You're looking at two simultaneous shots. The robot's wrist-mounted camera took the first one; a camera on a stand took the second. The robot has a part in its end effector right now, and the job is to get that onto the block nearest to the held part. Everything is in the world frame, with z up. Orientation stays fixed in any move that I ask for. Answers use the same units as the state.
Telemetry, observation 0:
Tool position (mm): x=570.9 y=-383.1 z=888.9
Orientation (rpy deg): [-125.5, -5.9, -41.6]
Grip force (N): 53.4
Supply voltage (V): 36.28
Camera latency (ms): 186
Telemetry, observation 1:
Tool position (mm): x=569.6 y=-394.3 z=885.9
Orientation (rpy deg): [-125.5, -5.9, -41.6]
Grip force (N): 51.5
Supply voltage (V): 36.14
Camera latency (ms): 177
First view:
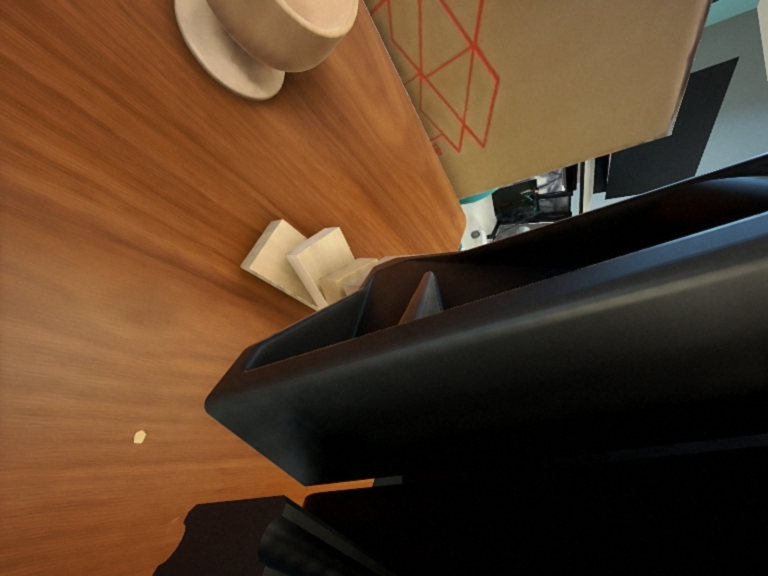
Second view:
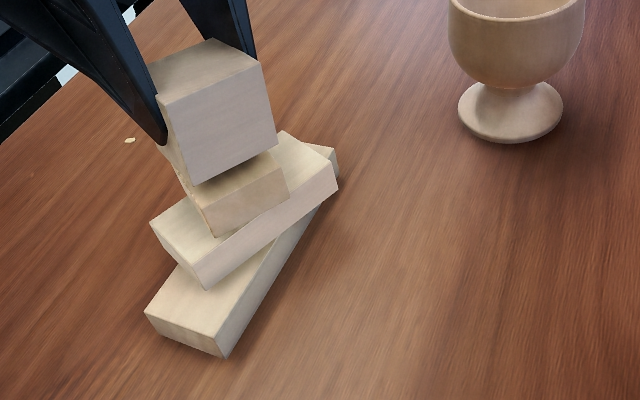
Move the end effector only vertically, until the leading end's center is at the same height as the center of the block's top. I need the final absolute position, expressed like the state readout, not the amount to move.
x=569.6 y=-394.3 z=879.0
